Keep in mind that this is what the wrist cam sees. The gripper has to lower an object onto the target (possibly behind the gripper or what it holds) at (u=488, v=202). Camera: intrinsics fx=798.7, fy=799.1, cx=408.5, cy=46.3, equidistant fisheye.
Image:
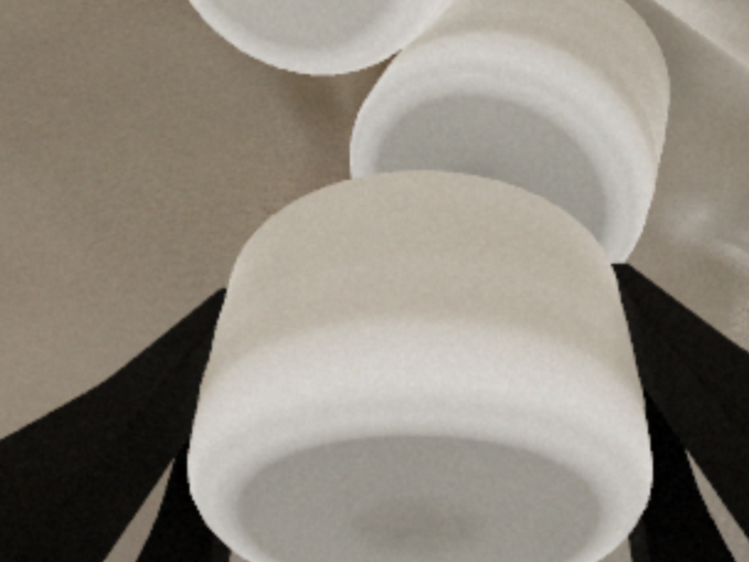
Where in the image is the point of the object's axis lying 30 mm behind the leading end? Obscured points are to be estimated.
(418, 518)
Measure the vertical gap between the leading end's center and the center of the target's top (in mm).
30 mm
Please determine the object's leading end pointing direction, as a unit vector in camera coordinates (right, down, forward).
[0.03, -0.47, 0.88]
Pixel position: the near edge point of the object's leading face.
(487, 177)
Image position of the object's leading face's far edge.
(375, 429)
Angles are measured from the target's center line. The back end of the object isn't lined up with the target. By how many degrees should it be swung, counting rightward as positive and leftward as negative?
-18°
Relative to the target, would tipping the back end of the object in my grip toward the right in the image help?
No
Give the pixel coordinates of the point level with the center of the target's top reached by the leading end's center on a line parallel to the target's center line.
(484, 199)
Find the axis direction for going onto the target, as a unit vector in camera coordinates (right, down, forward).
[0.35, -0.43, 0.83]
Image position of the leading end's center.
(422, 325)
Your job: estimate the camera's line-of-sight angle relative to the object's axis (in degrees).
48 deg
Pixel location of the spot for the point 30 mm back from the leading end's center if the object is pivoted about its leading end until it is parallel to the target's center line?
(332, 500)
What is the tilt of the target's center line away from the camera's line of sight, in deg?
40 deg
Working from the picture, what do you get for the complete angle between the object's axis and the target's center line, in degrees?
19 deg
